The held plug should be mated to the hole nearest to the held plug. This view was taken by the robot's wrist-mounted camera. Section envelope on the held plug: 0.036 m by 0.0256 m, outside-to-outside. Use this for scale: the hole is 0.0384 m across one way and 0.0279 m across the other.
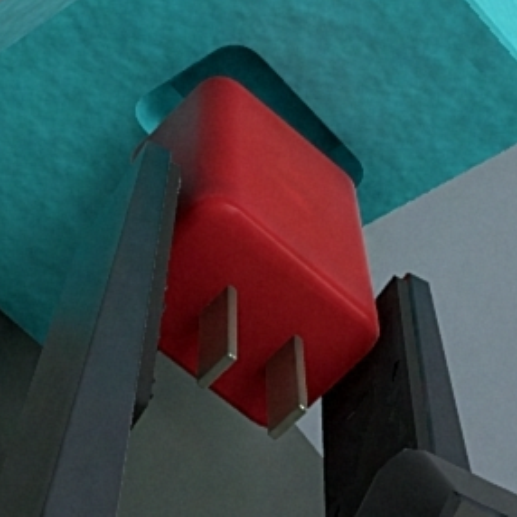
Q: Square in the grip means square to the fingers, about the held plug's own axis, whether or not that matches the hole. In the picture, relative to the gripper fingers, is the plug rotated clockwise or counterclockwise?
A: It's rotated clockwise.

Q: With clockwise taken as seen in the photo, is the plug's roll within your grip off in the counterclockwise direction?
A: No

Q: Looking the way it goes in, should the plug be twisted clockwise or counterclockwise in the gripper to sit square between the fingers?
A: It should be twisted counterclockwise in the gripper.

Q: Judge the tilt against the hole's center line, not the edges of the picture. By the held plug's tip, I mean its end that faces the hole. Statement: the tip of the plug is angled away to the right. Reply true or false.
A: false

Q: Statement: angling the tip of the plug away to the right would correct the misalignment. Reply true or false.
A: true

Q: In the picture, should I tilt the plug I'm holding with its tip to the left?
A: No

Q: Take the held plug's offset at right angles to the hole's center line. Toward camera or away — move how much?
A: 2 mm toward the camera.

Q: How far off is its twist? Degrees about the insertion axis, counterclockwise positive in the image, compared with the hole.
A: +8

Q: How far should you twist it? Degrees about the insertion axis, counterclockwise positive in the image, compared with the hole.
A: -8

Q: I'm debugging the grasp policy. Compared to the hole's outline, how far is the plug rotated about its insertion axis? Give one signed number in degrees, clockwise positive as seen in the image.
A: -8°

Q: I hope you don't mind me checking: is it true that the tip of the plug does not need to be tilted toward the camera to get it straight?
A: No

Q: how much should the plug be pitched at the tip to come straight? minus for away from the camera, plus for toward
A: +14°

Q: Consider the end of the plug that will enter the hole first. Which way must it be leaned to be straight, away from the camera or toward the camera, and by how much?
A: Toward the camera, 14°
